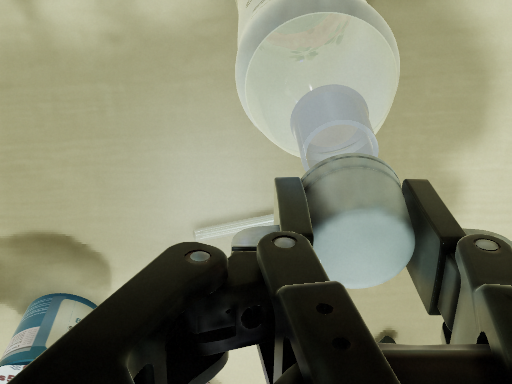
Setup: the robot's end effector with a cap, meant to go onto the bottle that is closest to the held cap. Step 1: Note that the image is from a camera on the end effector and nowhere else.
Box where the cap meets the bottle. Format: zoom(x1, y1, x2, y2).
zoom(230, 110, 430, 310)
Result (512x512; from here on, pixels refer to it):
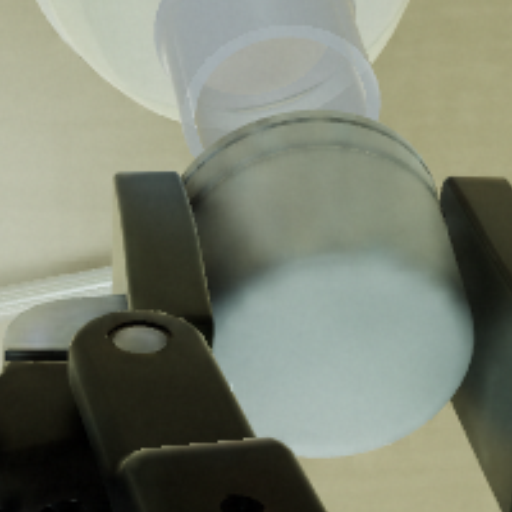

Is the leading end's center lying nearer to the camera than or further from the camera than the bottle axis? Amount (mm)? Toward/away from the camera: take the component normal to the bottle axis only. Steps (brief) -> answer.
Leading end at (298, 220), bottle at (281, 113)
Gap along the axis ≈ 18.6 mm
Pushed straight on, it lands at (275, 135)
Its miss has a component of 19.5 px further from the camera
Scale that way ≈ 6.71 px/mm
Offset = 19.5 / 6.71 = 2.9 mm
Answer: further, 2.9 mm

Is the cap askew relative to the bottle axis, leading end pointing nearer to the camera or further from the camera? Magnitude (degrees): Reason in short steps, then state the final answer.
If it were straight, the cap would be seen about 37° from end-on
It's seen about 37° from end-on
Its rear end leans 37 - 37 = 0°
Answer: 0 degrees

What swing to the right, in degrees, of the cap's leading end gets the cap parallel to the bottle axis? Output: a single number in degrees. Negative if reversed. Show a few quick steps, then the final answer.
Leading end at (298, 220)
20 mm back along its center line: (324, 334)
If it were straight, that would be at (328, 330)
The difference has a component of 5.3 px to the left
At about 9.66 px/mm, that's 5.3 / 9.66 = 0.5 mm
Its rear end leans asin(0.5 / 20) = 1° that way, so its leading end points to the right
Answer: -1
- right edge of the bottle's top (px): (380, 85)
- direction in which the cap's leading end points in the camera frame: [-0.01, -0.59, 0.81]
